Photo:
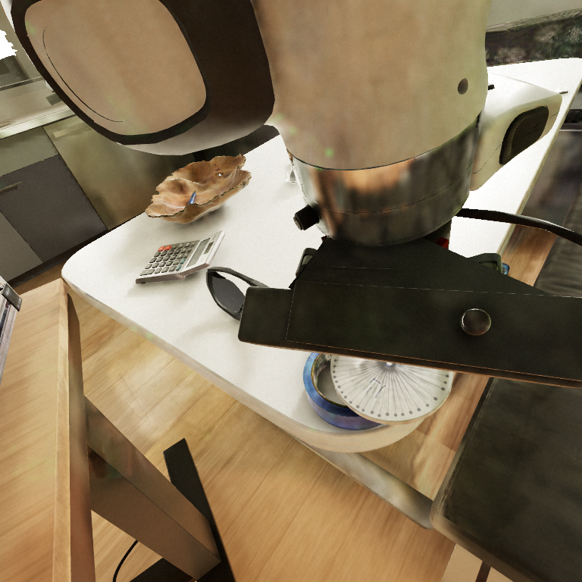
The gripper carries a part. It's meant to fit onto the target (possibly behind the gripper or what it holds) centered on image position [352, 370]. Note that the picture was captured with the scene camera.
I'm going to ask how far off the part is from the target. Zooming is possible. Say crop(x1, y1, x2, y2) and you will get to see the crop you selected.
crop(240, 240, 570, 570)
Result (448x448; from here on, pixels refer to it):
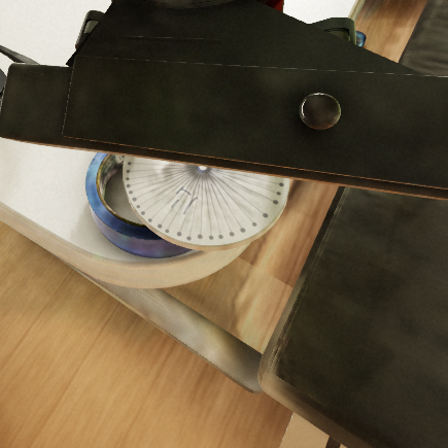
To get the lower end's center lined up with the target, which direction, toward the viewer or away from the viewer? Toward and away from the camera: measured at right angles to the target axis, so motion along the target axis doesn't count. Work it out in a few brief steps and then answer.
Lower end at (201, 174), target at (151, 177)
Gap along the axis ≈ 13.3 mm
Pushed straight on, it lands at (202, 186)
Its miss has a component of 10.5 px toward the viewer
Scale that way ≈ 1.22 px/mm
Offset = 10.5 / 1.22 = 8.6 mm
Answer: Away
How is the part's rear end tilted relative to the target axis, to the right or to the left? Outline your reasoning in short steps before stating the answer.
Lower end at (201, 174)
10 mm back along its center line: (201, 166)
If it were straight, that would be at (201, 165)
The difference has a component of 0.4 px to the left
At about 1.6 px/mm, that's 0.4 / 1.6 = 0.2 mm
Its rear end leans asin(0.2 / 10) = 1° that way, so its lower end points to the right
Answer: Left
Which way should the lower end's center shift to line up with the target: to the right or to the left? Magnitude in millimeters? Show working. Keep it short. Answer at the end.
Lower end at (201, 174), target at (151, 177)
Gap along the axis ≈ 13.3 mm
Pushed straight on, it lands at (202, 186)
Its miss has a component of 49.4 px to the right
Scale that way ≈ 1.48 px/mm
Offset = 49.4 / 1.48 = 33.4 mm
Answer: 33.4 mm left
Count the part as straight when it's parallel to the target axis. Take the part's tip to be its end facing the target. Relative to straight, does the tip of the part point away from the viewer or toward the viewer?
away
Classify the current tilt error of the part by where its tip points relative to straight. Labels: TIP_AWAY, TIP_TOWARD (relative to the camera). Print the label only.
TIP_AWAY
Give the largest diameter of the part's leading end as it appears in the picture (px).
165
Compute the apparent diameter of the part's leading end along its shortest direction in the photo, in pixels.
138
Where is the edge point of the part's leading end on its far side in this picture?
(193, 113)
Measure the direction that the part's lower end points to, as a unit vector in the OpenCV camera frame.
[0.24, 0.70, 0.68]
